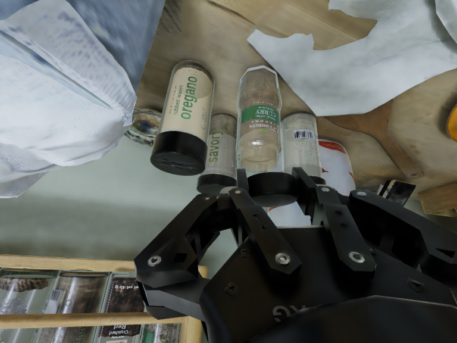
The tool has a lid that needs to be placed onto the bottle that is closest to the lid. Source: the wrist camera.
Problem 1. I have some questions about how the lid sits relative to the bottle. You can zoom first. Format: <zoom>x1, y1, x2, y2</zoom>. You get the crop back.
<zoom>220, 130, 340, 250</zoom>
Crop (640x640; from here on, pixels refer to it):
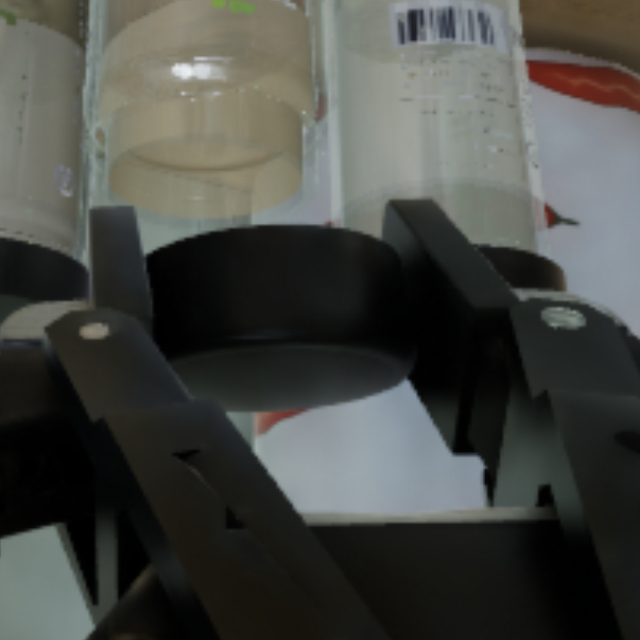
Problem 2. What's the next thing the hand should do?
Swing the lid's tail end 4 degrees to the left, pivoting on its leading end. Shift the lid 9 mm to the left and 9 mm away from the viewer. Then push it straight on.
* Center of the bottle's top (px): (203, 190)
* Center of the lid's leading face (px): (261, 274)
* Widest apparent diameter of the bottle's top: 226 px
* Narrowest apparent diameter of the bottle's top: 96 px
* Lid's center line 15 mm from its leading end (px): (269, 370)
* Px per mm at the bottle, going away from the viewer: 2.6
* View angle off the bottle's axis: 65 degrees
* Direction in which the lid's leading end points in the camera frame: [0.00, -0.92, 0.40]
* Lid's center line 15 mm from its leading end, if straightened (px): (262, 370)
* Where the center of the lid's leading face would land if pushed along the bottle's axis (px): (259, 166)
